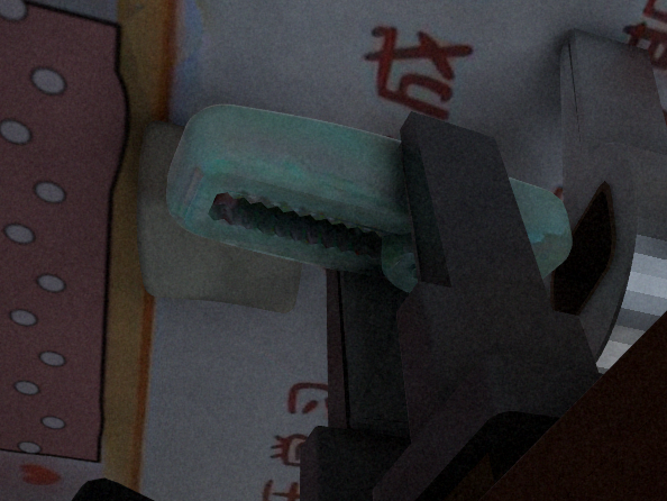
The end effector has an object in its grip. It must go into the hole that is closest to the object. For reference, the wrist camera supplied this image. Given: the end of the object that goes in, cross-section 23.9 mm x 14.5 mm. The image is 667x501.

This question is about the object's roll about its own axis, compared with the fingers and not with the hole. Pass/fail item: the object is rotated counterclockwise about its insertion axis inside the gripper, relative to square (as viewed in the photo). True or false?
False

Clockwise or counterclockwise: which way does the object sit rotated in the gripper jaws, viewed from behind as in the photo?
Clockwise

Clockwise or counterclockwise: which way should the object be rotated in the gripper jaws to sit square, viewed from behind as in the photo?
Counterclockwise

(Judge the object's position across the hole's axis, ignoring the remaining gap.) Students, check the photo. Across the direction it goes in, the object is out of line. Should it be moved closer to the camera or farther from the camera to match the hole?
Farther

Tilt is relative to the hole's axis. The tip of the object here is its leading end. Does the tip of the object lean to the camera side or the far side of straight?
It leans to the far side, by 13°.

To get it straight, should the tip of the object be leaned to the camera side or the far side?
Lean it 13° to the camera side.

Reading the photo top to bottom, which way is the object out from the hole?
Toward the top

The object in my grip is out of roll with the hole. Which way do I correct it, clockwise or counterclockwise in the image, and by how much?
Counterclockwise, by 7°.

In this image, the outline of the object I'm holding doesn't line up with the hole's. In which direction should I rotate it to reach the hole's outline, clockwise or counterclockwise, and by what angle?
Counterclockwise, 7°.

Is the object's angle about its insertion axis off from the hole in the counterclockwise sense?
No.
